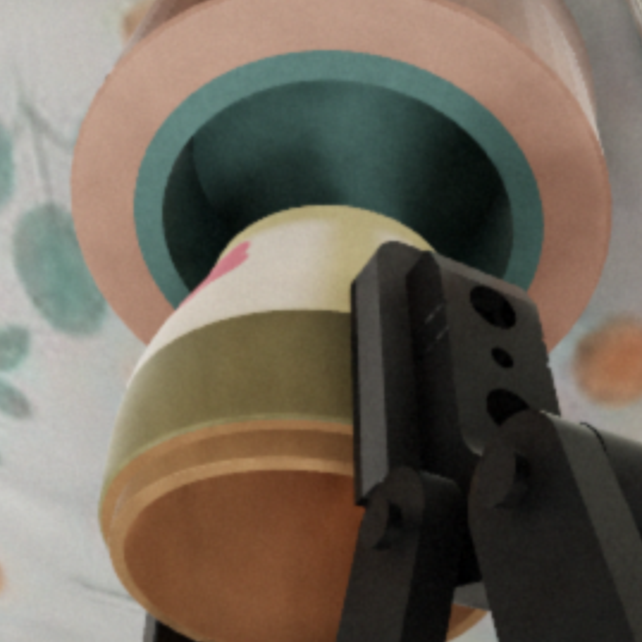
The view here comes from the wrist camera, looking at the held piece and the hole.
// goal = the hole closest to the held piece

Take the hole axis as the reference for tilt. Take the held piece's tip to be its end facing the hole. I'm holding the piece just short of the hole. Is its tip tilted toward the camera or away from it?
Toward the camera.
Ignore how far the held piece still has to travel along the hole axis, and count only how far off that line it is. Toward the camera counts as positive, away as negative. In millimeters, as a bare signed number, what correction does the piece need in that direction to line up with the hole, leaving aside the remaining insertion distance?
10
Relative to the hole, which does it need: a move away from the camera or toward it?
toward
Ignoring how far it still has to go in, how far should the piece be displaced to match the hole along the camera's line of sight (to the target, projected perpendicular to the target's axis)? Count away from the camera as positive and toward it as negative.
-10 mm
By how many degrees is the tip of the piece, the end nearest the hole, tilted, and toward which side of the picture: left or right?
2° to the left
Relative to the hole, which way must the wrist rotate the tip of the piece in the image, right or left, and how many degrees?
Right, 2 degrees
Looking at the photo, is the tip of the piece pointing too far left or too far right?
It's pointing too far left.
